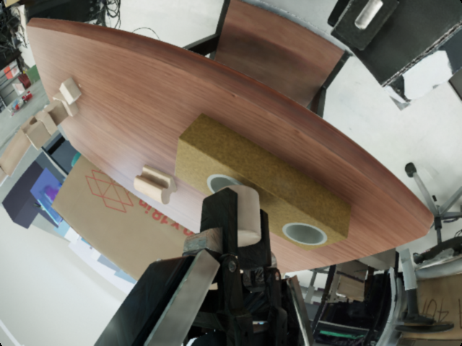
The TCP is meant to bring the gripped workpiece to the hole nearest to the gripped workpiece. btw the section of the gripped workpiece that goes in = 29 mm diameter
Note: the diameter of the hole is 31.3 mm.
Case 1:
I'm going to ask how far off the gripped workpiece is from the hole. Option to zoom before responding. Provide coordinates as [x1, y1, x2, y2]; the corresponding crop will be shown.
[190, 140, 300, 250]
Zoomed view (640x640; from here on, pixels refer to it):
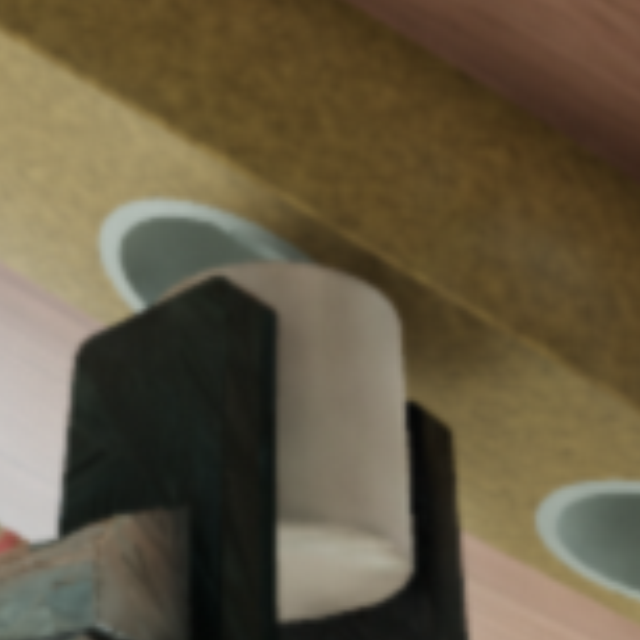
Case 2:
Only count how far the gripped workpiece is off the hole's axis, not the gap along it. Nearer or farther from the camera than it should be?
nearer
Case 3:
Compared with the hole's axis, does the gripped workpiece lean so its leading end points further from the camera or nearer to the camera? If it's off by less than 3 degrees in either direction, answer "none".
Further
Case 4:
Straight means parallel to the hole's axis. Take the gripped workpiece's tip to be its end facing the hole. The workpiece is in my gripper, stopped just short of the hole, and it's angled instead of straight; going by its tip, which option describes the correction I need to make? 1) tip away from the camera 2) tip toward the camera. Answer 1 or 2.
2
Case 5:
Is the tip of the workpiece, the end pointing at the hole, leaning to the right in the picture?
No
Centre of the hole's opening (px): [230, 303]
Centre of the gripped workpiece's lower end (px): [272, 331]
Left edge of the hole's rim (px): [120, 243]
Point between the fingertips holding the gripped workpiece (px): [274, 382]
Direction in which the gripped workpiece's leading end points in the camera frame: [0.02, -0.78, 0.63]
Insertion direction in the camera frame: [0.42, -0.72, 0.56]
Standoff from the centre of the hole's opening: 6.6 mm
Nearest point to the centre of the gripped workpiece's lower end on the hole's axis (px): [207, 344]
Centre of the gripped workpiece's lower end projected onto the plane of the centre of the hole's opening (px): [295, 287]
